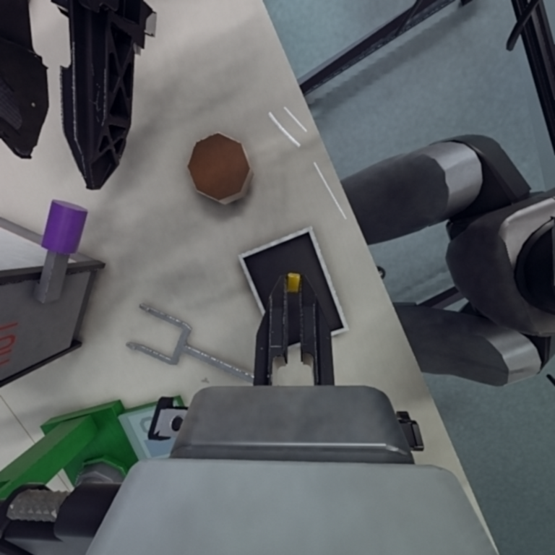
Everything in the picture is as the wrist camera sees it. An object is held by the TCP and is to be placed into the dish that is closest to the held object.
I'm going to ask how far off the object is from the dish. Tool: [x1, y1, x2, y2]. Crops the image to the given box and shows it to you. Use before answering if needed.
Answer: [150, 80, 460, 390]
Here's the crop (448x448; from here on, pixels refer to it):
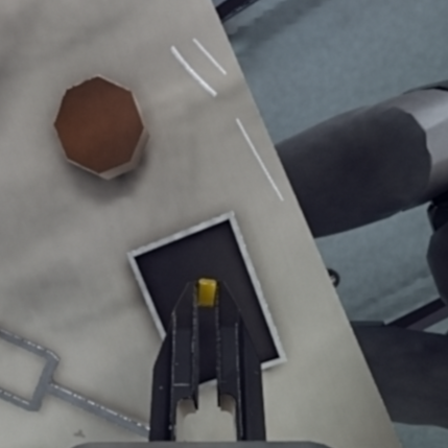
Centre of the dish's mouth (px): [207, 308]
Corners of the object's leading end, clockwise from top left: [199, 278], [216, 280], [213, 303], [196, 301]
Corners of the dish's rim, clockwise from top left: [132, 256], [229, 217], [281, 358], [187, 389]
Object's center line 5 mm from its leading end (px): [206, 293]
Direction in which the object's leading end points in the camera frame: [0.08, -0.19, 0.98]
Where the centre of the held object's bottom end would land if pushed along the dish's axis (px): [206, 280]
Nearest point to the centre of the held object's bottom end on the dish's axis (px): [208, 324]

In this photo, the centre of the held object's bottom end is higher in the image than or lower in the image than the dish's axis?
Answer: Higher

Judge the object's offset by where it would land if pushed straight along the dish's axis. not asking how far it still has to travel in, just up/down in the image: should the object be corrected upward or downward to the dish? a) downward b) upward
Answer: a

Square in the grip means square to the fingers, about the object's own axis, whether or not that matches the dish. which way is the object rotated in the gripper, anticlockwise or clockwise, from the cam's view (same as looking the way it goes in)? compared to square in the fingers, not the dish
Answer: clockwise

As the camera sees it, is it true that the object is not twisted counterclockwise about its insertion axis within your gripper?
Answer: Yes

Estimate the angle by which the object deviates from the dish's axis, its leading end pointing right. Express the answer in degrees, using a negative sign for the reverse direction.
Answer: 1
